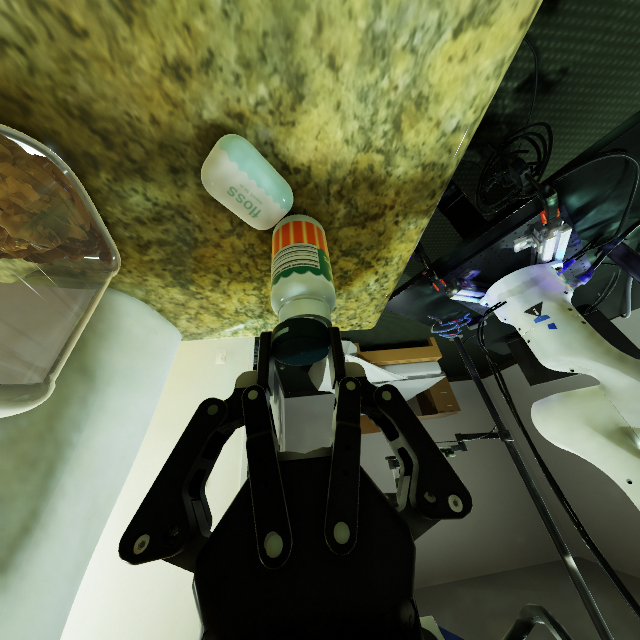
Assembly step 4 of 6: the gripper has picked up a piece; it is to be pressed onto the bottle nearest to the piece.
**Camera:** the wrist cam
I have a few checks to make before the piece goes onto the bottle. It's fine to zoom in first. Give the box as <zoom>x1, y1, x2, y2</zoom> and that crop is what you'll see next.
<zoom>240, 270, 360, 390</zoom>
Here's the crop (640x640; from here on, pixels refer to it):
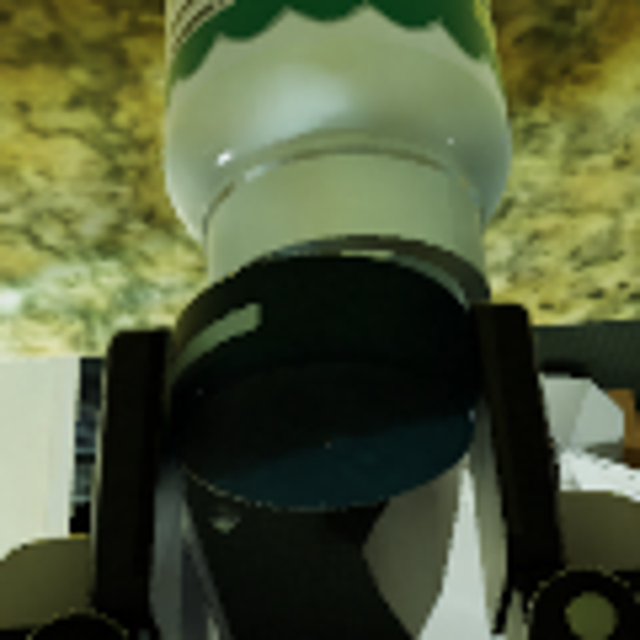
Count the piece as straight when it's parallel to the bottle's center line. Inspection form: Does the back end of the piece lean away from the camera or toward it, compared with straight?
The back end leans 5.8° toward the camera.
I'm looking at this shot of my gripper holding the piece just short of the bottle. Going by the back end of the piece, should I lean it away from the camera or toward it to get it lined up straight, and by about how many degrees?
Away from the camera, 5.8°
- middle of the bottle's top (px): [351, 316]
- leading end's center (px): [322, 347]
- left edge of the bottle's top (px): [206, 328]
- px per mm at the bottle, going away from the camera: 3.8
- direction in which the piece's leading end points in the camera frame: [-0.09, -0.78, 0.62]
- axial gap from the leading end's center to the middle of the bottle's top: 3 mm
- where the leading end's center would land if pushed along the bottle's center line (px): [321, 326]
